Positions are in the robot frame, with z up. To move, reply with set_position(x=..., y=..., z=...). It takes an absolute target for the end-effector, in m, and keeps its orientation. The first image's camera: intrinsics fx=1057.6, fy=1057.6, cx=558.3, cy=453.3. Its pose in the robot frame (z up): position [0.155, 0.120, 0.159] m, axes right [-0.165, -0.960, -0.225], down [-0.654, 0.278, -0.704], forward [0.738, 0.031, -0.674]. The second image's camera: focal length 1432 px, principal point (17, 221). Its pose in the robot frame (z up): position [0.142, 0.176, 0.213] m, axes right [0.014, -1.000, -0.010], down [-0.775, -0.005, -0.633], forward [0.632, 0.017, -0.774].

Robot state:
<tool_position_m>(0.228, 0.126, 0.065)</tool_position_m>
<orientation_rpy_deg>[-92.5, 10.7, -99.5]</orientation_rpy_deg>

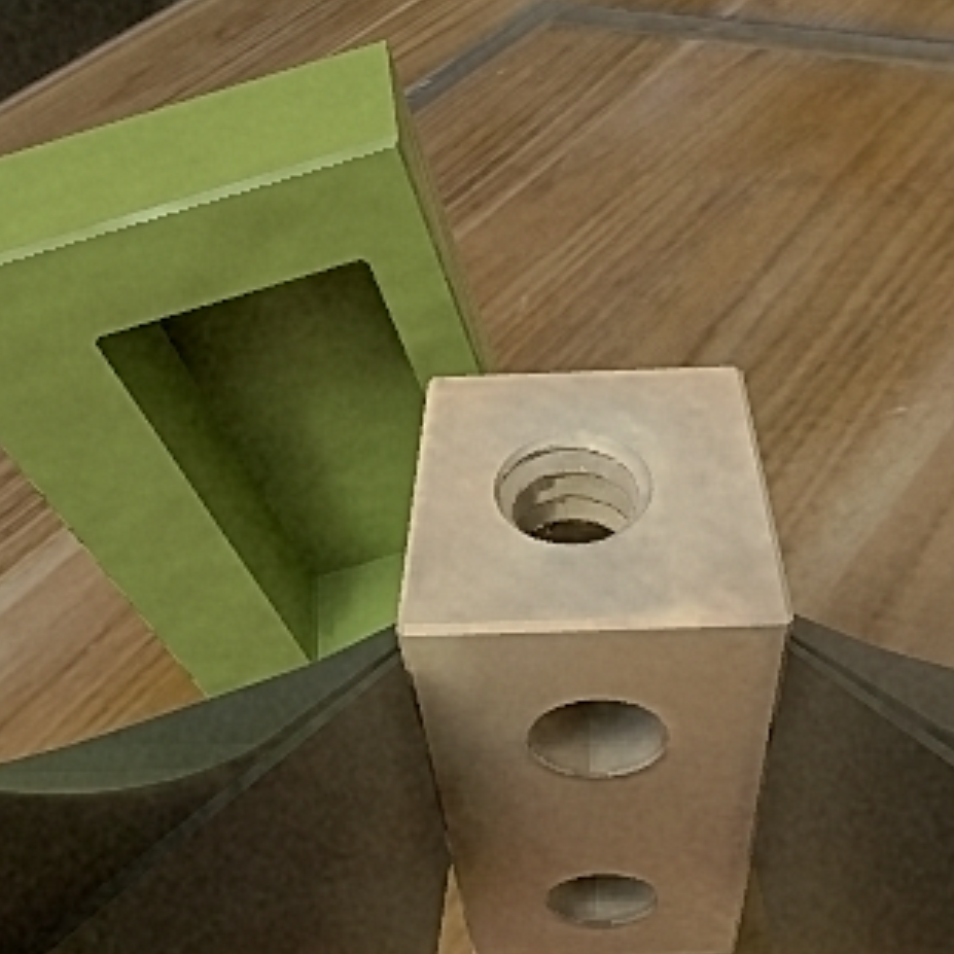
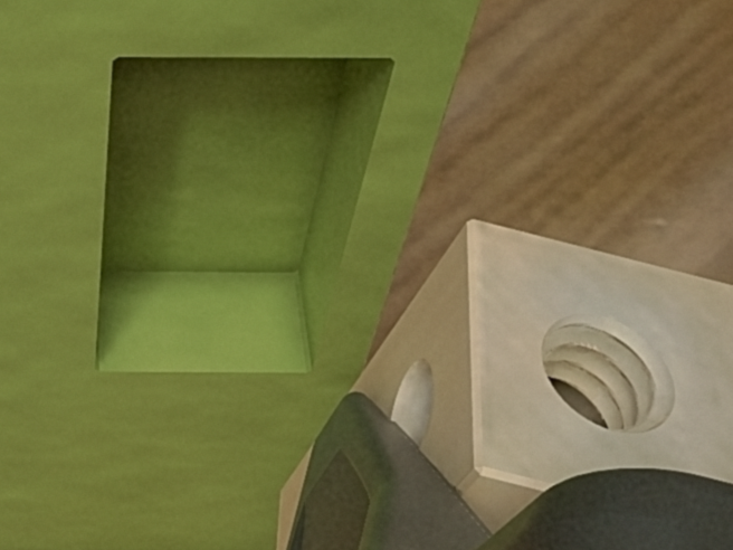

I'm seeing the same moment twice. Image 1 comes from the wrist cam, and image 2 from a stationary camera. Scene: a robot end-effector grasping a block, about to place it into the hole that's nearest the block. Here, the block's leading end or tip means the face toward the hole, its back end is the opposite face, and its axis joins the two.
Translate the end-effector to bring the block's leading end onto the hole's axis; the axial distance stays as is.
set_position(x=0.228, y=0.155, z=0.068)
